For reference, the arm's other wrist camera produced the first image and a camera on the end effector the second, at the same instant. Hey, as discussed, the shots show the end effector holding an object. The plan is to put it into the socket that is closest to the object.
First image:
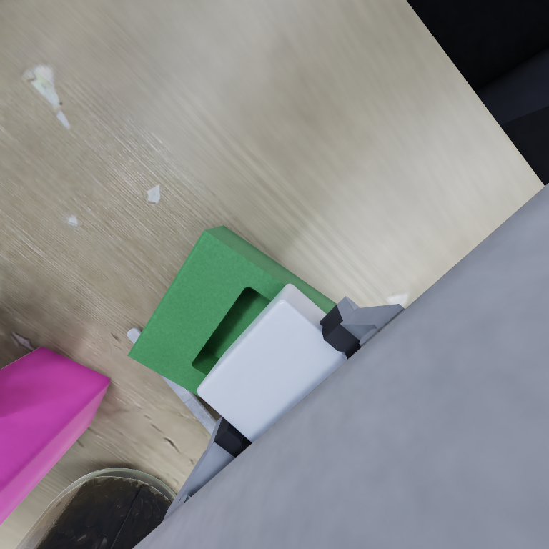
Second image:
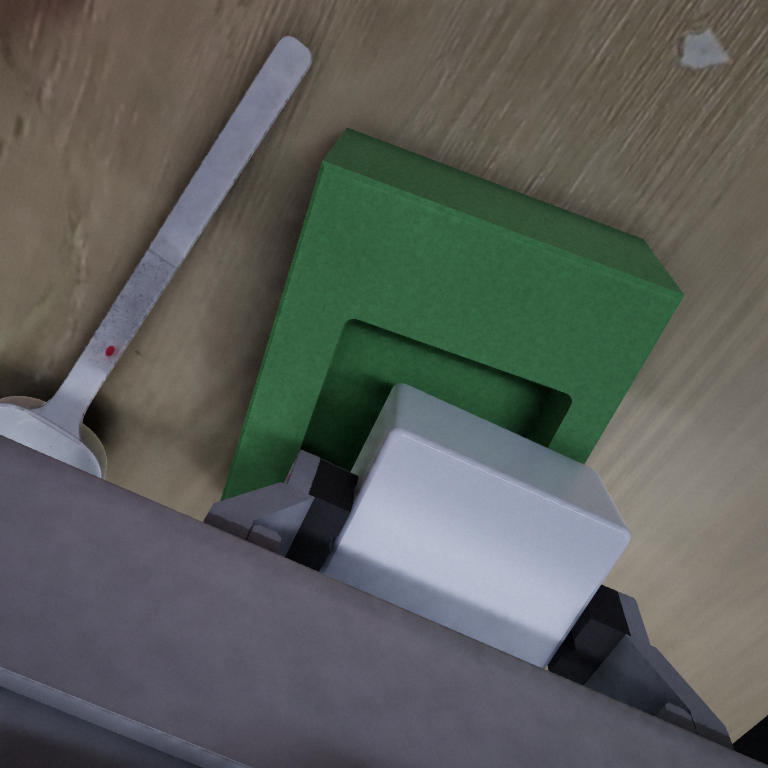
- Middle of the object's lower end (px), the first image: [294, 356]
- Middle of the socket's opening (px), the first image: [262, 355]
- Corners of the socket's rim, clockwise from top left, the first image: [246, 284], [337, 344], [274, 415], [189, 365]
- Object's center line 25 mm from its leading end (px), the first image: [289, 388]
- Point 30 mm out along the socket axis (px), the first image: [256, 398]
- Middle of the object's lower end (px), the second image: [449, 518]
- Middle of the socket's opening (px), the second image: [420, 451]
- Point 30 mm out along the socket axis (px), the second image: [414, 529]
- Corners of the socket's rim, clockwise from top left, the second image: [346, 315], [575, 396], [481, 566], [281, 501]
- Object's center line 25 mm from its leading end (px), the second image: [454, 574]
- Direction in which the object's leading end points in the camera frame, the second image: [0.04, -0.33, 0.94]
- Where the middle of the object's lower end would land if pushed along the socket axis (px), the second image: [449, 502]
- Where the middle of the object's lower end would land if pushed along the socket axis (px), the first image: [293, 349]
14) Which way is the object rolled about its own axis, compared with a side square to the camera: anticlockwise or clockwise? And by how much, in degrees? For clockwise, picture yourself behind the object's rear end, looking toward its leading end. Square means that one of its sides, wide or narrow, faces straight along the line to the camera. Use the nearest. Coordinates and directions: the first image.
Clockwise, 34°
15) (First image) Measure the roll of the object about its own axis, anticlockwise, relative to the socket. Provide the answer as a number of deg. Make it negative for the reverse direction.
-5
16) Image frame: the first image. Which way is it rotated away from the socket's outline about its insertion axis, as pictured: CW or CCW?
CW
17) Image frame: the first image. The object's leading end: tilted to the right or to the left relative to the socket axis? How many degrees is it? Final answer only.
Right, 8°
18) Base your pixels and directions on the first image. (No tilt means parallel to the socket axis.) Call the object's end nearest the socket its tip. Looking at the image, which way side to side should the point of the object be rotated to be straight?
Left
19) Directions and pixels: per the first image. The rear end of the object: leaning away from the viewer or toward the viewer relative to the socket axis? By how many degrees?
Toward, 5°
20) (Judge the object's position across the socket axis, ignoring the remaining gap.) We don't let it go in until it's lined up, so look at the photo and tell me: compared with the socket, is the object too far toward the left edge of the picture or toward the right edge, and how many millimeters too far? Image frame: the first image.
Toward the right edge, 16.9 mm
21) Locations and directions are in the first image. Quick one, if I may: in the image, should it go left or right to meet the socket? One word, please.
left
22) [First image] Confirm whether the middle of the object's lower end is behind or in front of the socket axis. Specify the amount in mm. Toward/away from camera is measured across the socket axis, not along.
In front, 3.6 mm
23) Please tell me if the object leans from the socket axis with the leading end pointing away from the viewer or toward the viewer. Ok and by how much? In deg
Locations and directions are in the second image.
Away, 9°
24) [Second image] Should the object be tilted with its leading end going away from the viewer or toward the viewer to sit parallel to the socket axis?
Toward
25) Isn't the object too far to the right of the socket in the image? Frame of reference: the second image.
Yes
